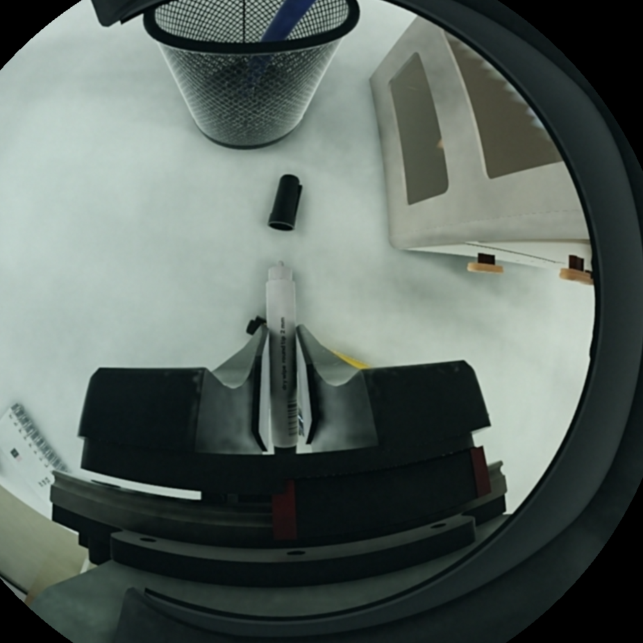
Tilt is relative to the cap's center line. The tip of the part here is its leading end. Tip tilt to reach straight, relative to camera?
10° toward the camera.

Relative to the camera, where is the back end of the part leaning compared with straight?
Toward the camera

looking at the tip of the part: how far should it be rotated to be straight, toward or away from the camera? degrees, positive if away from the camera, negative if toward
-10°

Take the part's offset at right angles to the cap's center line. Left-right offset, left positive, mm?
-3 mm

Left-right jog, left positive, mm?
3 mm

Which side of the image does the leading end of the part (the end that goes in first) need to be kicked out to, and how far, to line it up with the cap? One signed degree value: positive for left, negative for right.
-10°
